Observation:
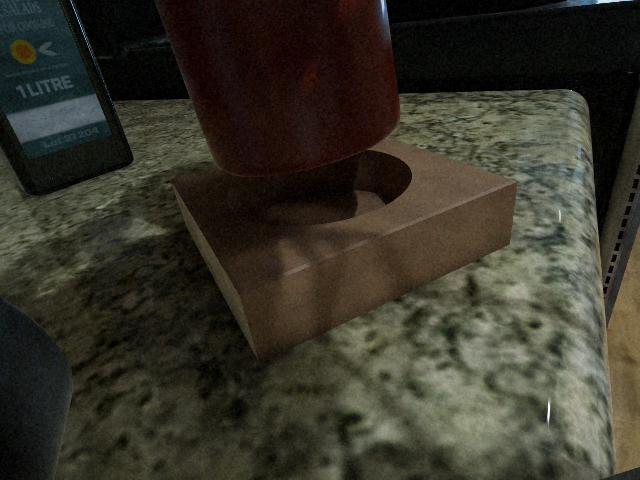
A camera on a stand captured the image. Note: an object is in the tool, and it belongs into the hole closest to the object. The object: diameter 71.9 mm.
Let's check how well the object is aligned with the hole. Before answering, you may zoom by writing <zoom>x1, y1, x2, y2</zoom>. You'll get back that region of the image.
<zoom>160, 0, 470, 310</zoom>
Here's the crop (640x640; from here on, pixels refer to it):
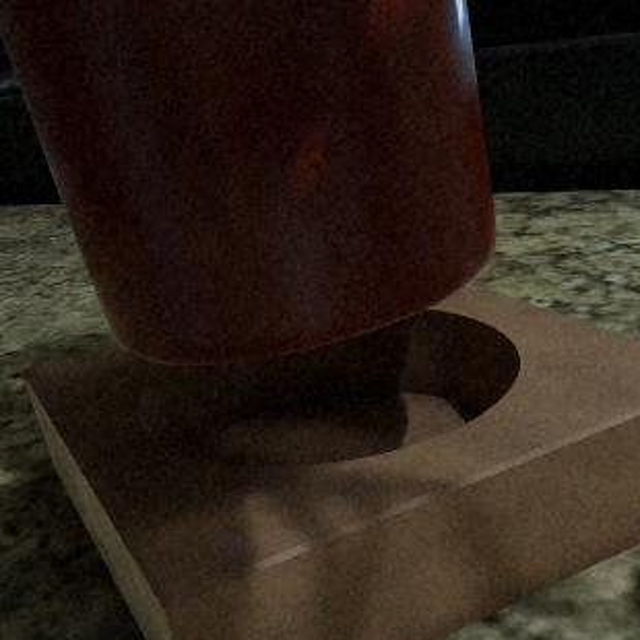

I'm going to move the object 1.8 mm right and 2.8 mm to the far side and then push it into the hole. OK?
Not yet. That move goes the wrong way. Tilt the object's rear end 5° right and 3° to the near side, pivoting on its leading end. Move the object 1.8 mm right and 2.8 mm to the near side. Then guide it straight in.
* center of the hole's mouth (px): (326, 372)
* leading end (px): (305, 296)
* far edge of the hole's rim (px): (316, 312)
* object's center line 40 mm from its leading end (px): (247, 61)
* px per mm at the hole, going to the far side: 2.0
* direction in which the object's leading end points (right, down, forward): [0.23, 0.86, 0.46]
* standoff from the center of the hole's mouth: 14.4 mm
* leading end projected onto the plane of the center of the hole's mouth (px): (316, 368)
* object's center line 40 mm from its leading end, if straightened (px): (269, 57)
